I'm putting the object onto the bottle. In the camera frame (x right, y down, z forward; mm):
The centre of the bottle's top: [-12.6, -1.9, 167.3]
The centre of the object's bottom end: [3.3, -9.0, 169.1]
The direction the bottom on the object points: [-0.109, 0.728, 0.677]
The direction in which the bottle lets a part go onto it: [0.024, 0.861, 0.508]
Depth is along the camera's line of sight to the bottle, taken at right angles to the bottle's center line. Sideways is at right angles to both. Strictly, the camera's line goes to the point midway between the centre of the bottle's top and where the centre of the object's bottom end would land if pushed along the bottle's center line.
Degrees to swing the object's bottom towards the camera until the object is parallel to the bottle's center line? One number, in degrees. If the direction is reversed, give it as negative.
12.8
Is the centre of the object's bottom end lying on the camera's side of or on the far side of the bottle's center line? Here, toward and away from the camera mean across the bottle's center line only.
far side
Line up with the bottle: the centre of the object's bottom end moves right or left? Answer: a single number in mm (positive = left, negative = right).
16
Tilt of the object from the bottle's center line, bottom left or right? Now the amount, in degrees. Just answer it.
7.1° left
